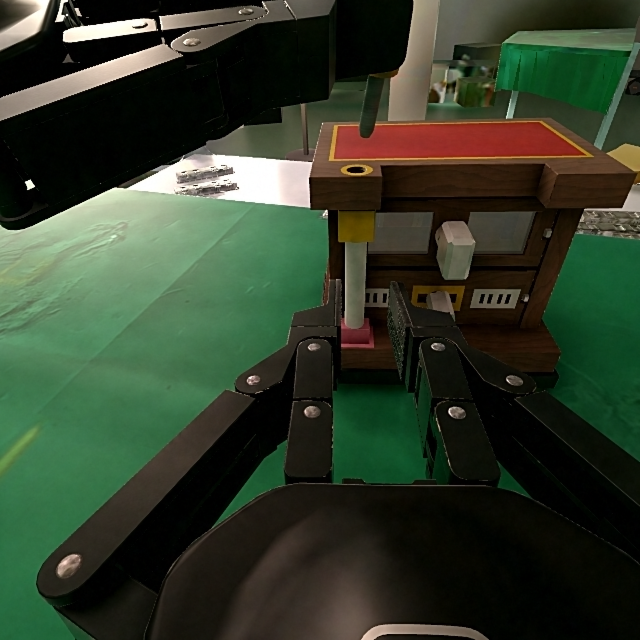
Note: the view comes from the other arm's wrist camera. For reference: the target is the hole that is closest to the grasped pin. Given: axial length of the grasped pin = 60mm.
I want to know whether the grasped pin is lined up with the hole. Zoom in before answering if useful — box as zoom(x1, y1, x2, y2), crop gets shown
zoom(270, 50, 450, 230)
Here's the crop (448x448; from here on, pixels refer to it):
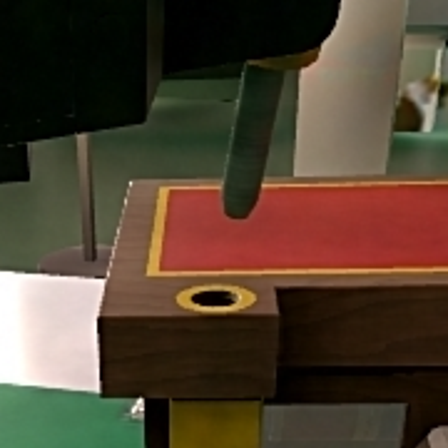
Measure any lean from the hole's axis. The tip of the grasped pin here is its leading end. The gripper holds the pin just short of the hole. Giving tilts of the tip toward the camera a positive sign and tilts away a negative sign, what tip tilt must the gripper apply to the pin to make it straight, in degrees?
+14°
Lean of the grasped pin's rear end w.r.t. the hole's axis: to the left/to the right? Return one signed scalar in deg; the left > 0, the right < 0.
-9
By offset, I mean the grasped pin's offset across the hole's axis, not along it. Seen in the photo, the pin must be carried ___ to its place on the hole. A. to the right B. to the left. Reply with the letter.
B
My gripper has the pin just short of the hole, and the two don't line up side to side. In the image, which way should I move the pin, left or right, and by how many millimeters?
Left, 3 mm
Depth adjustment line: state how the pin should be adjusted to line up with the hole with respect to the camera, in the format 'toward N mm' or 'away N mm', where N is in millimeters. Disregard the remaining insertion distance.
toward 2 mm
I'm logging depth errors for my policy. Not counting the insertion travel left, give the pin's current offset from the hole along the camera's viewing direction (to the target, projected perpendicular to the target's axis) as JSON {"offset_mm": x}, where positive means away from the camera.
{"offset_mm": 2}
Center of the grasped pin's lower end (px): (236, 214)
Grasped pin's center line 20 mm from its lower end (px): (262, 79)
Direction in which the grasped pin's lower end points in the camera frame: [-0.10, 0.60, 0.80]
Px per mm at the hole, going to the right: 6.1
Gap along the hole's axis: 12 mm
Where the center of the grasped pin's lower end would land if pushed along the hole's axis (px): (233, 294)
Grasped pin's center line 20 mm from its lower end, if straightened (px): (240, 67)
